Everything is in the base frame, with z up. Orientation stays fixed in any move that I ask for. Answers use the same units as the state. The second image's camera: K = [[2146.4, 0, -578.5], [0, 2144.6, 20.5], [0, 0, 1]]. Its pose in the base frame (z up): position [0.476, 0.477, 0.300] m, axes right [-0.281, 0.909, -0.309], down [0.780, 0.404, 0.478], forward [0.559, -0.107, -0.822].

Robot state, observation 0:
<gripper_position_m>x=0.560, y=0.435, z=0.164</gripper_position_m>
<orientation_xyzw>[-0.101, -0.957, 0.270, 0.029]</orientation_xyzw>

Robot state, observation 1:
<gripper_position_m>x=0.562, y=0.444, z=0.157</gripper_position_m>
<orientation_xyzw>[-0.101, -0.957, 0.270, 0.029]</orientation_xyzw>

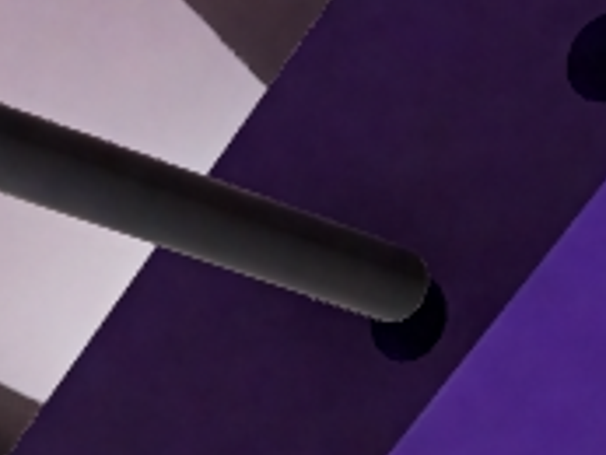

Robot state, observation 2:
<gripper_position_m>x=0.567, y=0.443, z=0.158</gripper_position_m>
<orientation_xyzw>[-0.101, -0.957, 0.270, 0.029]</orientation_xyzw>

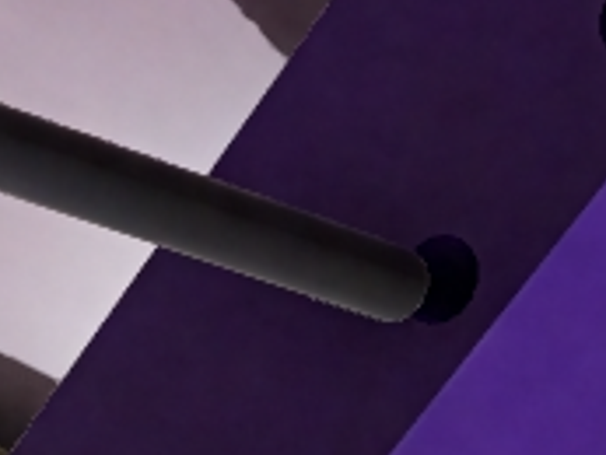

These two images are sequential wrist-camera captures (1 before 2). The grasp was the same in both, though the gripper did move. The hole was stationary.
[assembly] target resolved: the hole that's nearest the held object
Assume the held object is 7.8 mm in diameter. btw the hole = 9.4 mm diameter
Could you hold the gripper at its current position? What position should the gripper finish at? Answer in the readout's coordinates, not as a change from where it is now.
x=0.567, y=0.443, z=0.158
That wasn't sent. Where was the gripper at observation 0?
x=0.560, y=0.435, z=0.164
